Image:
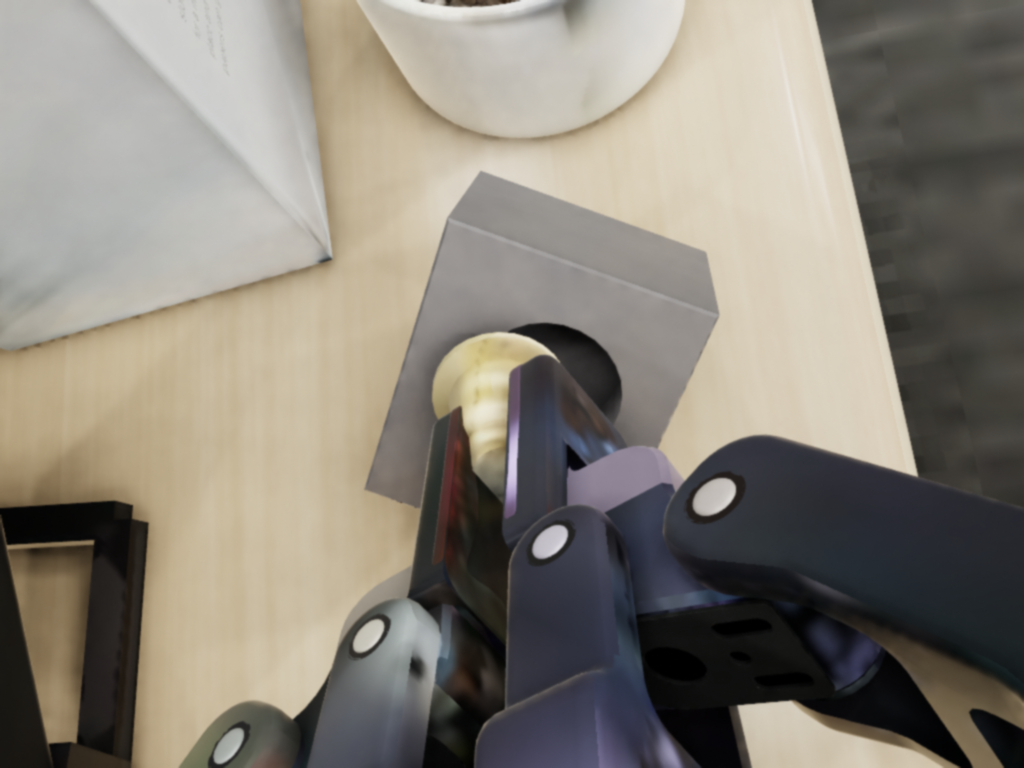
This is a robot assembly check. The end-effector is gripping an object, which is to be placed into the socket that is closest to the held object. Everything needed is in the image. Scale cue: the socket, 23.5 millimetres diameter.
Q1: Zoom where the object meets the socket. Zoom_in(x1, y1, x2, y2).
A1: zoom_in(350, 160, 720, 530)
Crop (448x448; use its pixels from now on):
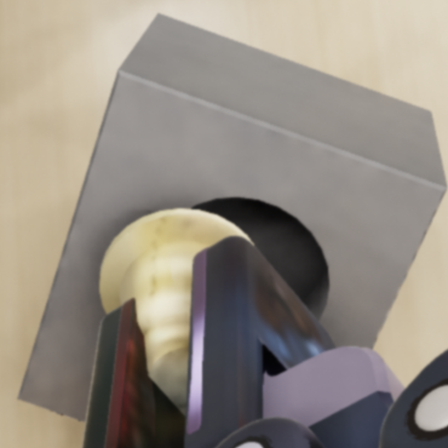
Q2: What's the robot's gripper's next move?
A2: Swing the object's rear end 9° to the left and 4° toward the viewer, pivoting on its leading end. Shift the object 6.9 mm to the right. Then guide it straight in.
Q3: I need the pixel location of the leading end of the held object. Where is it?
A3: (182, 281)
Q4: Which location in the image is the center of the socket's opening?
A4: (237, 282)
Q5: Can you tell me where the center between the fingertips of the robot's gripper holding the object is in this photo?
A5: (220, 334)
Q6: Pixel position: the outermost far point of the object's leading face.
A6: (165, 348)
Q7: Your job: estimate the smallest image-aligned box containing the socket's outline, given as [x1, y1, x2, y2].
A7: [148, 197, 329, 361]
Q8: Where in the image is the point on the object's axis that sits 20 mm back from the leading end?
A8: (181, 374)
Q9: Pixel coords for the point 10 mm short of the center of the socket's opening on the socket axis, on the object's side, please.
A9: (230, 317)
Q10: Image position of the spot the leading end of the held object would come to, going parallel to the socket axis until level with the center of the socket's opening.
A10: (185, 270)
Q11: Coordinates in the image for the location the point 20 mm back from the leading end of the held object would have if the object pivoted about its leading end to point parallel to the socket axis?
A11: (158, 358)
